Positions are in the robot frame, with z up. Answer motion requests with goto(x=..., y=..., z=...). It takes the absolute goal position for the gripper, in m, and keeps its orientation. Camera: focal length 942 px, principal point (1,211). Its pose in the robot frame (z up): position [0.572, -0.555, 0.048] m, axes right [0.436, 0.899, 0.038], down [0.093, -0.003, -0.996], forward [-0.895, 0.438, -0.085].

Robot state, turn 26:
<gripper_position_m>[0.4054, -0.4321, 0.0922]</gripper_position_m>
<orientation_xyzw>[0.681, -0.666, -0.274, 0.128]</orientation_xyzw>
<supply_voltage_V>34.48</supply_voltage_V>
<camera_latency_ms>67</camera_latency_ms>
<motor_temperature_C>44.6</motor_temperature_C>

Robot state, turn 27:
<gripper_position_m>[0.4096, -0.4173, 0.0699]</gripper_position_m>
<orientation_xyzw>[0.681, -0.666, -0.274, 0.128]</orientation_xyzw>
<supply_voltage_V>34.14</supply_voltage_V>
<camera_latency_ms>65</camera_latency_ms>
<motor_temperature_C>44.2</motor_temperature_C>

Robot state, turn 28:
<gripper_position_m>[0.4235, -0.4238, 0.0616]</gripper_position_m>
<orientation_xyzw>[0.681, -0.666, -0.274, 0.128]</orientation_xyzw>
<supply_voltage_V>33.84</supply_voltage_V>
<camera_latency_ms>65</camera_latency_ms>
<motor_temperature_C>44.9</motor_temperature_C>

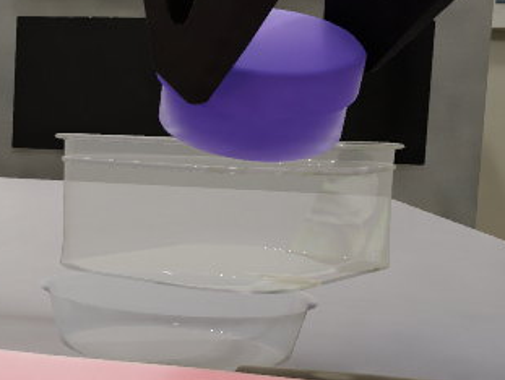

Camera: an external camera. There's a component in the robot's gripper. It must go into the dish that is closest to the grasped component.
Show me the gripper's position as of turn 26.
[0.4054, -0.4321, 0.0922]
